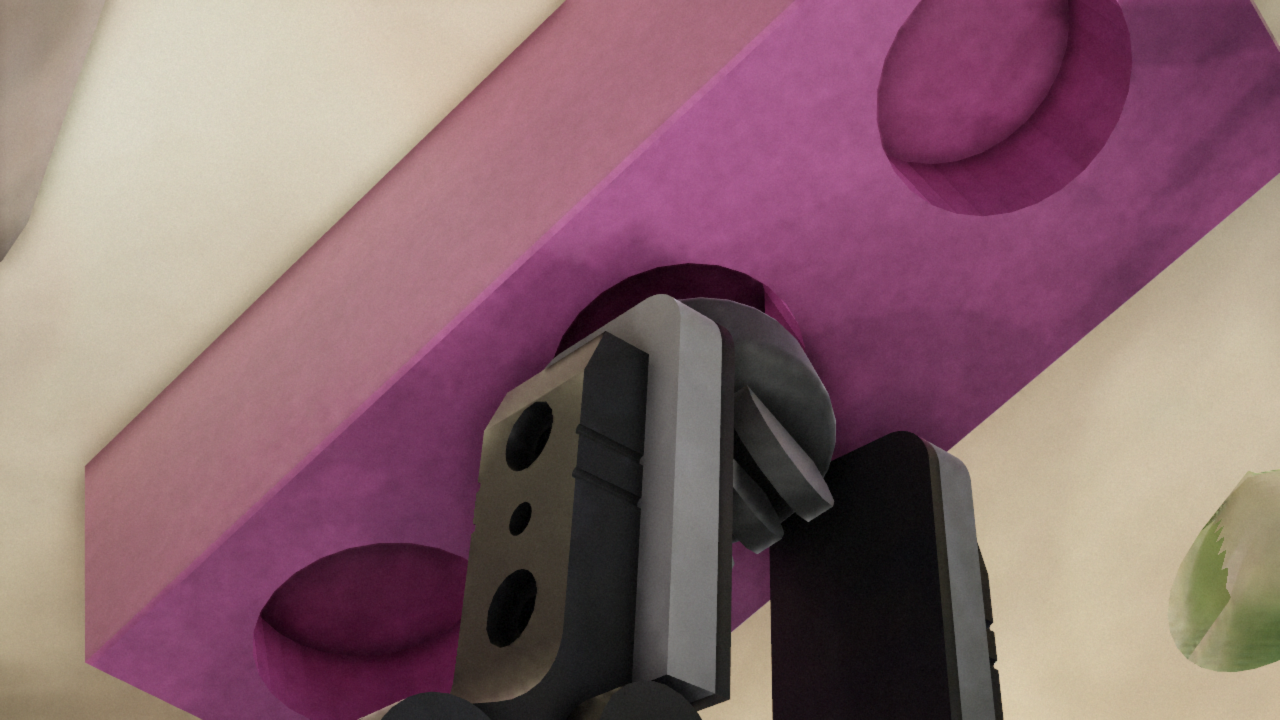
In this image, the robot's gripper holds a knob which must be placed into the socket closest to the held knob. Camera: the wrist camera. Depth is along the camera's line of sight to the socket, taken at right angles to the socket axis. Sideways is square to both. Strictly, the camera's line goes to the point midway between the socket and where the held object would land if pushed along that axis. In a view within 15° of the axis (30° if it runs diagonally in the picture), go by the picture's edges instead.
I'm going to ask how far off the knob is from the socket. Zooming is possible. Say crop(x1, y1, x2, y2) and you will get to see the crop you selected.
crop(460, 100, 1010, 650)
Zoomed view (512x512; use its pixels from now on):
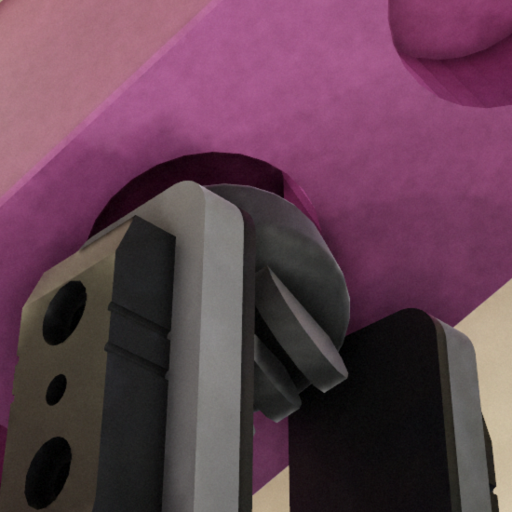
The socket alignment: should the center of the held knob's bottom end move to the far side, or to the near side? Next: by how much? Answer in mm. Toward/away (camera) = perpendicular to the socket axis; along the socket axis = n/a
2 mm to the near side
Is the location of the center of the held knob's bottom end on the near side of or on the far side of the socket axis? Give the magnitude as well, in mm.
2 mm to the far side
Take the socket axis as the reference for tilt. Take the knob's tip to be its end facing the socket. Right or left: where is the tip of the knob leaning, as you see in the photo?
right
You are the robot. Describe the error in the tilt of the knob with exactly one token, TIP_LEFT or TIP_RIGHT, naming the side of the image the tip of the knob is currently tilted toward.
TIP_RIGHT
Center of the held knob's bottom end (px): (215,279)
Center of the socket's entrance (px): (205,260)
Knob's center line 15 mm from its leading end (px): (253,364)
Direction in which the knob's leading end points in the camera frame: [-0.25, -0.58, 0.78]
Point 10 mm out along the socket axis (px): (234,311)
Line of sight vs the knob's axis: 41 degrees
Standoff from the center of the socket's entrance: 1 mm
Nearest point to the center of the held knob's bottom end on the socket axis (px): (208,266)
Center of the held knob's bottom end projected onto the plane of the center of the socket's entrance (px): (211,273)
